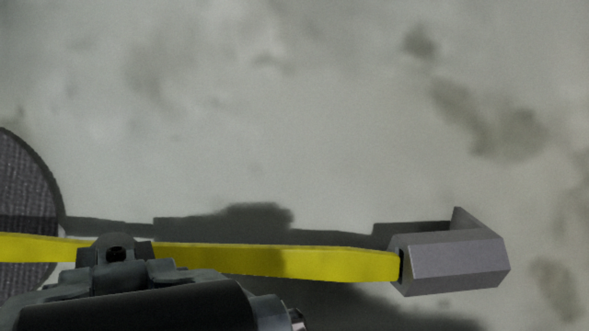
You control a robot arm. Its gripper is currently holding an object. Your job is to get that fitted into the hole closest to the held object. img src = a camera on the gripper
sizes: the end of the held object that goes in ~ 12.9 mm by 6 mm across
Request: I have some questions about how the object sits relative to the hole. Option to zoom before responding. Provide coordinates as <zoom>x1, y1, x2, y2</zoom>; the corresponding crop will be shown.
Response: <zoom>290, 191, 430, 331</zoom>
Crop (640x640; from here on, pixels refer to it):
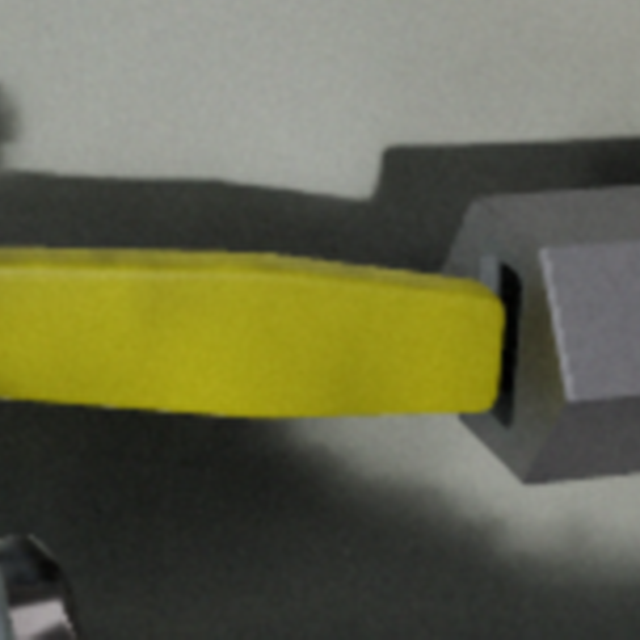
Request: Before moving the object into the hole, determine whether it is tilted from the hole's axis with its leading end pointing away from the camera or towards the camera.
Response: Towards
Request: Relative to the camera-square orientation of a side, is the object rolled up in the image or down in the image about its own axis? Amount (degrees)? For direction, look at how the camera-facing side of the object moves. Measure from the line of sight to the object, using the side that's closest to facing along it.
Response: Down, 17°
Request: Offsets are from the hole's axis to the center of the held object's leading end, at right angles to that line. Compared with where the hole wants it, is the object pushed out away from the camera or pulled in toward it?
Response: Pulled in
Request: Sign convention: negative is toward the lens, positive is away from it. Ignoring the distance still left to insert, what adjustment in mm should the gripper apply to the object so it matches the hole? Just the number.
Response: 3.4
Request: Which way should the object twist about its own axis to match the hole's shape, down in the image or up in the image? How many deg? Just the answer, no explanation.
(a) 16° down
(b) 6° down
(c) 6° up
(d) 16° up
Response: b
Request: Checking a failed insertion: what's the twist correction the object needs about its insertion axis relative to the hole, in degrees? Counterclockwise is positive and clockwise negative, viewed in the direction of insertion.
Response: -6°
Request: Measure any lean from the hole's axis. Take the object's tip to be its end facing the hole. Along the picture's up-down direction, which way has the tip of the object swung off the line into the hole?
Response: Downward
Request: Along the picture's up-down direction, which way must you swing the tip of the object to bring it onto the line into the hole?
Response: Upward
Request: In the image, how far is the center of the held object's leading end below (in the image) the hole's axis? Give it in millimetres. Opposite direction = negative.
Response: 0.7
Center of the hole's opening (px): (496, 338)
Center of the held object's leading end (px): (493, 346)
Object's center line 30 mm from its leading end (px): (144, 327)
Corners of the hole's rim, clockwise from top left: (482, 245), (522, 277), (511, 433), (472, 395)
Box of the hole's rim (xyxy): [472, 245, 522, 433]
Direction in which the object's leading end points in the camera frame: [1.00, 0.07, 0.06]
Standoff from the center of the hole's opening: 2.1 mm
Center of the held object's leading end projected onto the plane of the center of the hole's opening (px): (515, 344)
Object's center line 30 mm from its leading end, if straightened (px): (156, 377)
